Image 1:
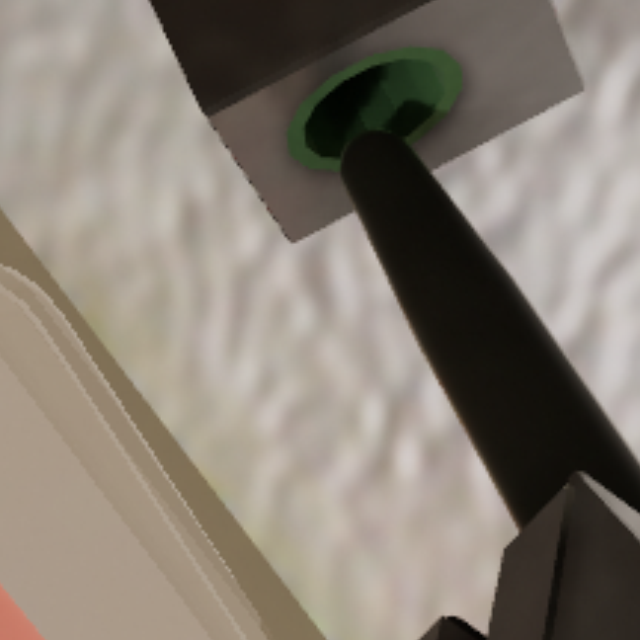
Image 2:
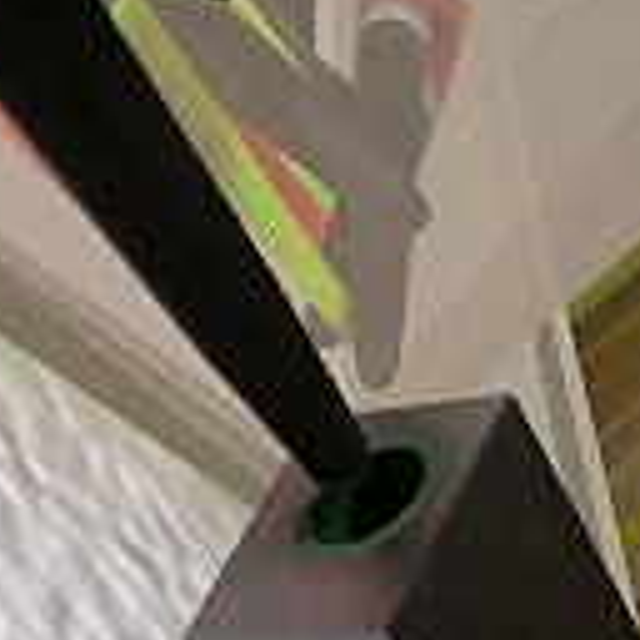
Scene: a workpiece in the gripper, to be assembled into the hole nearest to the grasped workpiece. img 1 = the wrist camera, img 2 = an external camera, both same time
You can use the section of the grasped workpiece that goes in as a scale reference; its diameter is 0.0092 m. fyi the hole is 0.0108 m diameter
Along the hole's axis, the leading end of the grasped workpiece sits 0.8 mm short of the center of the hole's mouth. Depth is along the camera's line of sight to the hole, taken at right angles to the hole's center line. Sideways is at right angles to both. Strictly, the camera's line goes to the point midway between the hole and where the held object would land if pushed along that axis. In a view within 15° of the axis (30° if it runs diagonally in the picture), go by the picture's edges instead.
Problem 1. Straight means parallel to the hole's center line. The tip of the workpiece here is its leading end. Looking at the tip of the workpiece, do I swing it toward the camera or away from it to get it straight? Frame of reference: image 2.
Toward

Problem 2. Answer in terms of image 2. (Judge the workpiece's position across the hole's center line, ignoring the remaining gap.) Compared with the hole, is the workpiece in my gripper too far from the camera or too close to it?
It's too far from the camera.

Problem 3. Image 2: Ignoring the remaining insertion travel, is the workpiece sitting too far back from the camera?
Yes.

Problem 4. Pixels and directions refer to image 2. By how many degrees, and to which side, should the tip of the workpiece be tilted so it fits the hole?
3° to the left

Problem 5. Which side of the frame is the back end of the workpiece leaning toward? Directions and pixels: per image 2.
Left
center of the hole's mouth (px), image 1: [375, 109]
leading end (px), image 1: [363, 144]
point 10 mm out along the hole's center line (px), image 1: [433, 222]
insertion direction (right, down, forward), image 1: [-0.43, -0.74, 0.52]
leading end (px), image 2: [349, 473]
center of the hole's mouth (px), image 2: [366, 495]
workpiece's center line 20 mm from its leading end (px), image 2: [196, 261]
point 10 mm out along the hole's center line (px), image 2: [297, 389]
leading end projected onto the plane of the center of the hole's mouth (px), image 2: [354, 480]
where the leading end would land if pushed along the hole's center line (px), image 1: [359, 136]

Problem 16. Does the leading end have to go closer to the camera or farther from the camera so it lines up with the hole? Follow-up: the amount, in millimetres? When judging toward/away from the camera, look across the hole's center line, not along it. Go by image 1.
2 mm closer

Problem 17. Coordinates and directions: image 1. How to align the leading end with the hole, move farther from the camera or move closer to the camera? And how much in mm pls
2 mm closer
